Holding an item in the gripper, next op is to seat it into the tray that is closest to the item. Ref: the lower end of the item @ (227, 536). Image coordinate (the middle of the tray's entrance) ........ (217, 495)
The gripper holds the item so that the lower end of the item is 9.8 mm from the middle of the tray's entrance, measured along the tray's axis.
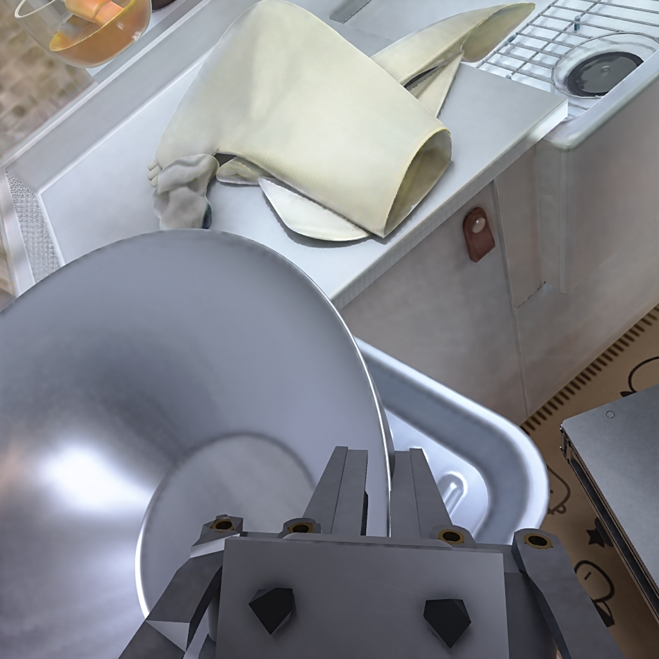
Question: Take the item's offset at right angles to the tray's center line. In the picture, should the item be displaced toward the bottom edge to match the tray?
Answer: No
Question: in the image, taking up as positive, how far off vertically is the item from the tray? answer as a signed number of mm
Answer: -21.8 mm
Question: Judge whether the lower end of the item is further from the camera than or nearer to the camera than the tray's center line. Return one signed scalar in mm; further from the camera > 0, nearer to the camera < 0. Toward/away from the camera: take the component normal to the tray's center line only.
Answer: -25.8
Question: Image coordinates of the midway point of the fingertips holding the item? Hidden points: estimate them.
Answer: (378, 479)
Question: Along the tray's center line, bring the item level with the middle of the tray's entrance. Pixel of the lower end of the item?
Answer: (236, 539)
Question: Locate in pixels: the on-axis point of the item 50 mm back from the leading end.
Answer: (176, 529)
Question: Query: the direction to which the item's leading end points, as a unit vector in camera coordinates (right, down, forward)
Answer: [0.37, 0.44, 0.82]
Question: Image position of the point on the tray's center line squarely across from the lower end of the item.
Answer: (209, 492)
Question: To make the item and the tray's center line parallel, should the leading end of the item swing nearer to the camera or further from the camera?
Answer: Nearer
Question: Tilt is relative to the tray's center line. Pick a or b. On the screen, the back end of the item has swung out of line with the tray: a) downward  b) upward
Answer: a
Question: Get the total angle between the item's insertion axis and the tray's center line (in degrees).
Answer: 3 degrees
